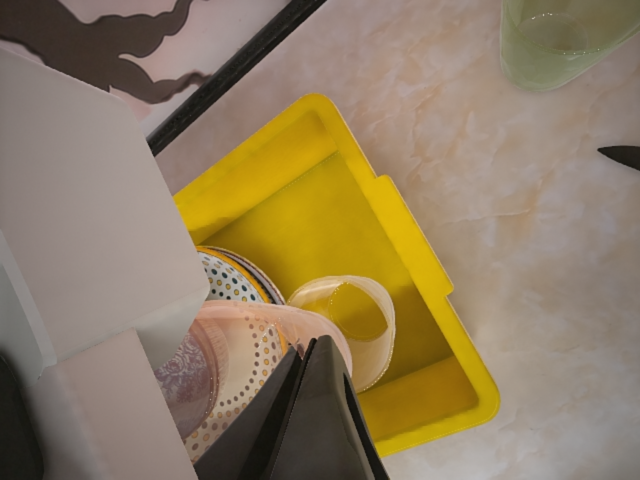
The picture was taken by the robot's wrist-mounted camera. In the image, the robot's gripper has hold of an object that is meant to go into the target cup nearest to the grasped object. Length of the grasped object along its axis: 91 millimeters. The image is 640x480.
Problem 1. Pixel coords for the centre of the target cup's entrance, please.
(333, 336)
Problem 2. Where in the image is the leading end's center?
(302, 361)
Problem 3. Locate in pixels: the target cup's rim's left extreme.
(281, 331)
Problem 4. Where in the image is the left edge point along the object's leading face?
(257, 356)
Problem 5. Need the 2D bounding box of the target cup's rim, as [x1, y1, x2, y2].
[281, 280, 389, 392]
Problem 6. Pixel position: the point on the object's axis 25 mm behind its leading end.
(286, 372)
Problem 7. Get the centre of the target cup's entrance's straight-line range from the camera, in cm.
25.7 cm
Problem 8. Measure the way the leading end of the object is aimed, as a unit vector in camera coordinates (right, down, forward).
[0.31, 0.11, 0.95]
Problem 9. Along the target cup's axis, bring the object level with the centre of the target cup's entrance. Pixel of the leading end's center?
(323, 342)
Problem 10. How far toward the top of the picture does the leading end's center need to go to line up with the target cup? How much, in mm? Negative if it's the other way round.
5.2
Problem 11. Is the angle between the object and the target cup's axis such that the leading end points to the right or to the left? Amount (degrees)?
left, 1.3°
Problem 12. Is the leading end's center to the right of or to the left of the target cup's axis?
left
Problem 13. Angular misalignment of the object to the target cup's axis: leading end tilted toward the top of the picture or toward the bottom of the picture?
down
